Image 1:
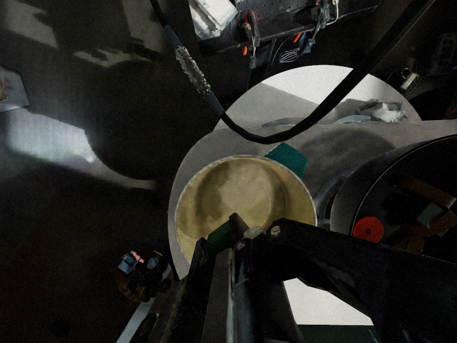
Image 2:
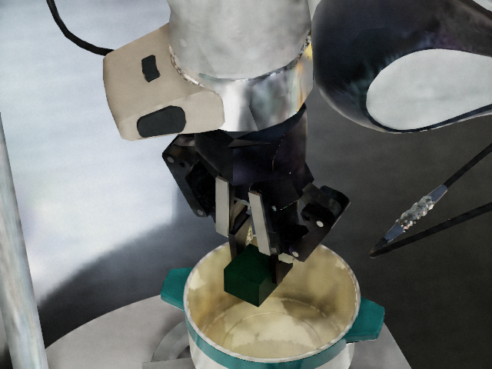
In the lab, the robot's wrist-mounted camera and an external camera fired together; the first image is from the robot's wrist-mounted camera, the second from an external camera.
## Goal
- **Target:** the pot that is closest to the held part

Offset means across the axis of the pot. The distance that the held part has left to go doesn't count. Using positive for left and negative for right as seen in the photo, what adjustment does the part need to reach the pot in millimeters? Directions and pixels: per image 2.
-13.0 mm
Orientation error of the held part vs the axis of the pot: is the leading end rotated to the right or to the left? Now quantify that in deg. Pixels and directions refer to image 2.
Left, 1 degree
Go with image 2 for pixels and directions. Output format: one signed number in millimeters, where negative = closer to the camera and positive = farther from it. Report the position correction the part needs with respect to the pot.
-6.1
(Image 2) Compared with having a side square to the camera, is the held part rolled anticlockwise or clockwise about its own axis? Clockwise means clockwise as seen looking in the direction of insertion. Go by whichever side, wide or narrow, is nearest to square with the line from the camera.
Clockwise
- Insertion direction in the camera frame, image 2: [0.02, 0.74, 0.67]
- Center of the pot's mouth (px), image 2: [271, 294]
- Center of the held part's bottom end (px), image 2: [253, 285]
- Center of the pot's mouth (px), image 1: [244, 226]
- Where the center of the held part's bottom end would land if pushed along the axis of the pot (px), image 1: [233, 237]
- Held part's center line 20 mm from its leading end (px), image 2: [253, 265]
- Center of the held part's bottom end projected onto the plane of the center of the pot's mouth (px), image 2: [253, 288]
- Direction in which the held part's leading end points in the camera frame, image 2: [0.00, 0.74, 0.67]
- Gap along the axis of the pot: 2.4 mm
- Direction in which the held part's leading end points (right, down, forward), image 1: [0.03, -0.10, 0.99]
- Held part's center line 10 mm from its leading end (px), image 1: [233, 245]
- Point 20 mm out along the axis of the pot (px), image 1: [246, 239]
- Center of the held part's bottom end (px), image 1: [233, 239]
